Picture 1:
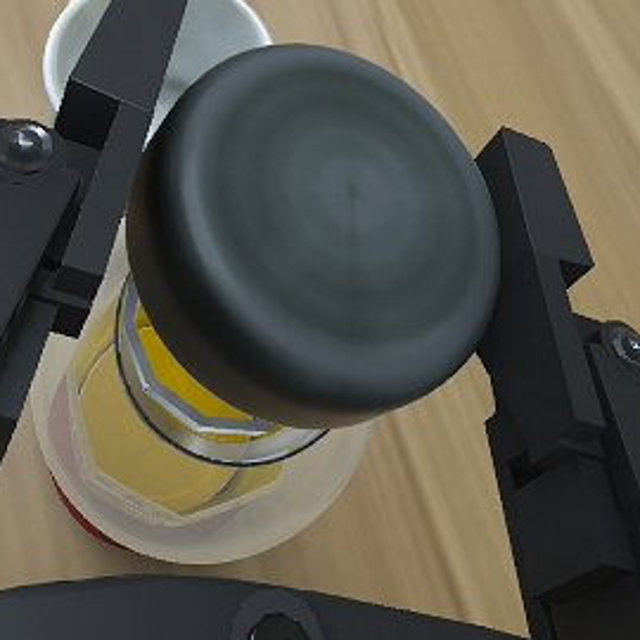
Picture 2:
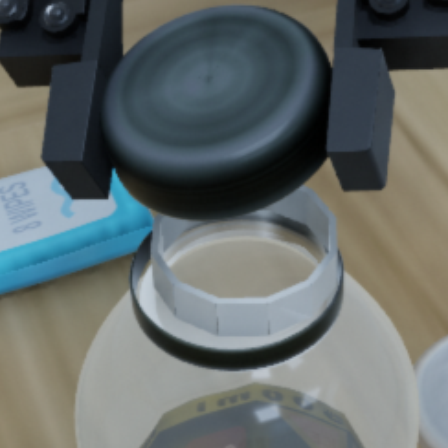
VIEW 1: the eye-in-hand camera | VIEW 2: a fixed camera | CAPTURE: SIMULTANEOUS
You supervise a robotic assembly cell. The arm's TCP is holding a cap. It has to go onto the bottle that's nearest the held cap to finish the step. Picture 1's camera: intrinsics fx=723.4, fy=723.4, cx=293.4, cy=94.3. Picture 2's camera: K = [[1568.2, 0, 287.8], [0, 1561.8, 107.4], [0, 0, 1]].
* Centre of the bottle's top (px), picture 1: [246, 301]
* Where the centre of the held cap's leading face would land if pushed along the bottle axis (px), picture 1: [260, 291]

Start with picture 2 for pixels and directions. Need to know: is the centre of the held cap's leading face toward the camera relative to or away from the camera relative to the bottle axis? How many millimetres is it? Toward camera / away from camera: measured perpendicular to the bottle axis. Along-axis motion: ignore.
Toward, 2 mm

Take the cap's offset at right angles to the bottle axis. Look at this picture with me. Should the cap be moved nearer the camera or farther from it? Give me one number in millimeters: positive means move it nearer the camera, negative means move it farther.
-2 mm

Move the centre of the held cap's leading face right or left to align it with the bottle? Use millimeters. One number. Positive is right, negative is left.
2

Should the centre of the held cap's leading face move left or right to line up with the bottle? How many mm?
Right, 2 mm
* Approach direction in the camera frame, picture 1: [-0.21, 0.46, 0.86]
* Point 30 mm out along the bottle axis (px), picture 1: [287, 244]
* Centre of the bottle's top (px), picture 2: [243, 235]
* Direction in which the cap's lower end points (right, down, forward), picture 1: [-0.42, 0.51, 0.75]
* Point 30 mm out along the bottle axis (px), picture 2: [238, 114]

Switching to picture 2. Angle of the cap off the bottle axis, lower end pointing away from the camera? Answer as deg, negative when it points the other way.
5.2

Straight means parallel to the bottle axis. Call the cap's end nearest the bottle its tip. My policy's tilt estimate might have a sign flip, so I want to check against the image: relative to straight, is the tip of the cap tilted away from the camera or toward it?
The tip is tilted away from the camera.
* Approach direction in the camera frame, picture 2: [0.01, 0.76, 0.65]
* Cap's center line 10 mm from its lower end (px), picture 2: [212, 91]
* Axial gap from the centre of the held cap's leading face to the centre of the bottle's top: 28 mm
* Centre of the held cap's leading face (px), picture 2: [227, 129]
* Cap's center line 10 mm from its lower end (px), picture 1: [340, 203]

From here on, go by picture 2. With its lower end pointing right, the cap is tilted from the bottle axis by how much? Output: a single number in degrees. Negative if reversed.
12.8

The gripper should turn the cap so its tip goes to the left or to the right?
So the tip goes to the left.
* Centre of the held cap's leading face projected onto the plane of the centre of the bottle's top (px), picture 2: [233, 241]
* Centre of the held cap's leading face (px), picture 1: [300, 237]

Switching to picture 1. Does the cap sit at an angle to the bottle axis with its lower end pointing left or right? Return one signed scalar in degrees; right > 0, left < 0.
-12.8

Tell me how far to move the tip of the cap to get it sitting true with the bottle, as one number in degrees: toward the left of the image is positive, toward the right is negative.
-12.8°
